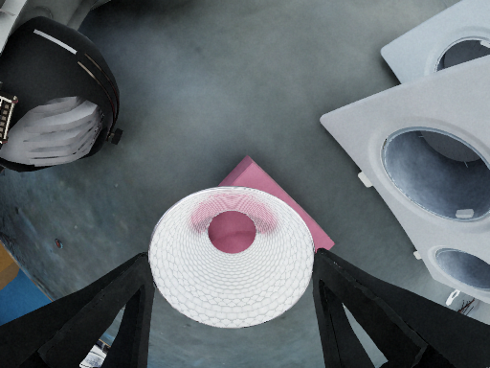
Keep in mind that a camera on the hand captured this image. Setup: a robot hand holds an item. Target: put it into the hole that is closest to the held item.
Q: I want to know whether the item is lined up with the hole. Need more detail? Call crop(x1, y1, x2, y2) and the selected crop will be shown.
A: crop(120, 90, 370, 340)
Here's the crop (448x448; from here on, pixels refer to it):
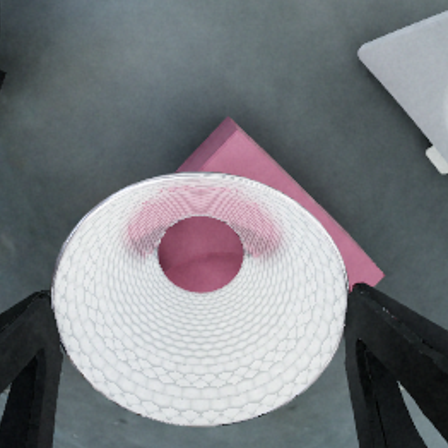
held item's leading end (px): (200, 255)
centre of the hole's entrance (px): (218, 316)
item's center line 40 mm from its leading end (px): (199, 322)
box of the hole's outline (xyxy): [146, 251, 290, 370]
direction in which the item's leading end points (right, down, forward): [-0.05, -0.20, 0.98]
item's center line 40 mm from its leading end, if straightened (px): (201, 327)
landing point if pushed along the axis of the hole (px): (200, 248)
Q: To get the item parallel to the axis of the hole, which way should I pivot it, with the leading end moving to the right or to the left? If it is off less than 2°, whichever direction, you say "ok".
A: ok
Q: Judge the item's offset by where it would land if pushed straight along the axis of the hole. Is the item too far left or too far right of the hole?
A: left
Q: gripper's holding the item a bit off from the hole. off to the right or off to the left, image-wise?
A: to the left
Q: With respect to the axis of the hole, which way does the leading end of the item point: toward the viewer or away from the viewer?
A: away
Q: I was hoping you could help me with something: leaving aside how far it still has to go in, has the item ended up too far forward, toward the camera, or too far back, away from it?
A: forward
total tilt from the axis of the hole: 2°
